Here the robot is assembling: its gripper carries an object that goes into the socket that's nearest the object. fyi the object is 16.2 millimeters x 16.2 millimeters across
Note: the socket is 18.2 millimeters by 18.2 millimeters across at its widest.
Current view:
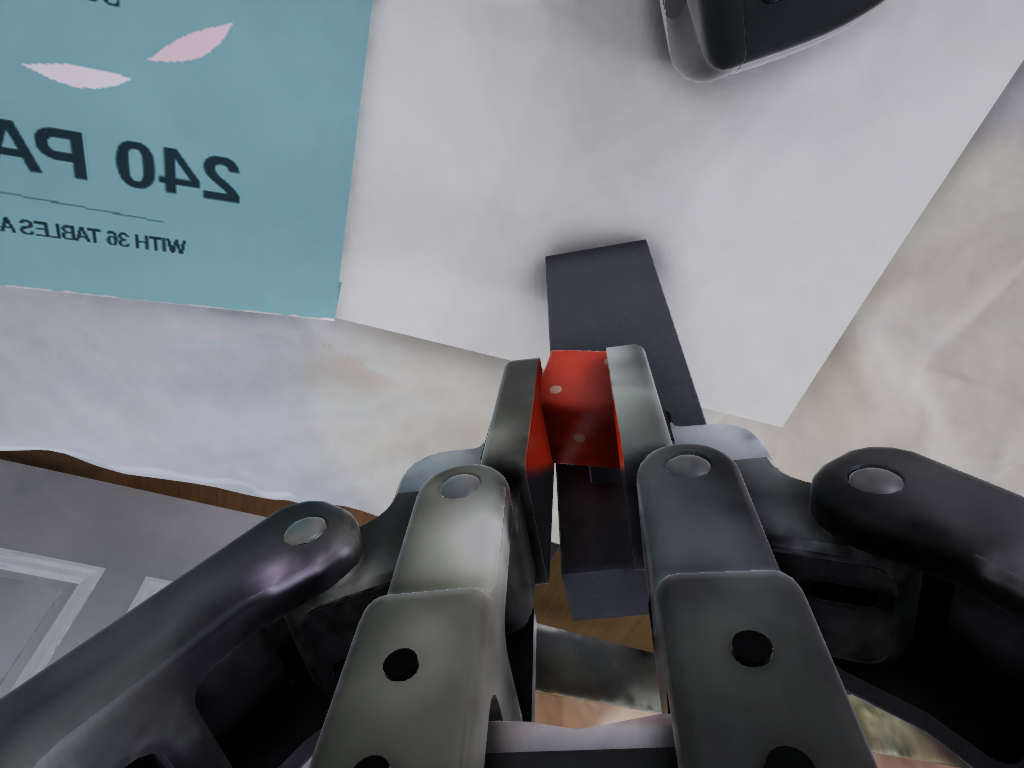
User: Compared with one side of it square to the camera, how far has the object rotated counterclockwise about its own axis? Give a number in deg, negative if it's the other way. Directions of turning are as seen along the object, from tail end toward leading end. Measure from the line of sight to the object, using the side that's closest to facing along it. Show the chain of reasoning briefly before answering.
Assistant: Across its leading end, its midline runs from (552, 435) to (632, 441)
Square to the camera, that would run from (551, 443) to (632, 433)
So it's rolled about 16° clockwise
Final answer: -16
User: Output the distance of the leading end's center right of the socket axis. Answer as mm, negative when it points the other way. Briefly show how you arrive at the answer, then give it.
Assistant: Leading end at (591, 438), socket at (631, 445)
Gap along the axis ≈ 4.2 mm
Pushed straight in, it lands at (594, 452)
Its miss has a component of 38.3 px left
Scale that way ≈ 5.02 px/mm
Offset = 38.3 / 5.02 = 7.6 mm
Final answer: -7.6
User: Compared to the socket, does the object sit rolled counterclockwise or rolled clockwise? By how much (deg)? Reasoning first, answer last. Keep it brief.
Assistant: Across its leading end, its midline runs from (552, 435) to (632, 441)
Matched to the socket, that would run from (551, 442) to (632, 433)
So it's rolled about 15° clockwise
Final answer: Clockwise, 15°
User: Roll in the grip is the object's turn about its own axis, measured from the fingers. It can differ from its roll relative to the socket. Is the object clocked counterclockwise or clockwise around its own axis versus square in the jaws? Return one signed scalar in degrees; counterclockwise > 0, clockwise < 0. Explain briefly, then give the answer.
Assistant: Across its leading end, its midline runs from (552, 435) to (632, 441)
Square in the fingers, that would run from (551, 442) to (632, 434)
So it's rolled about 14° clockwise
Final answer: -14
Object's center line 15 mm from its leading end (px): (583, 380)
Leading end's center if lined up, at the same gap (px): (630, 430)
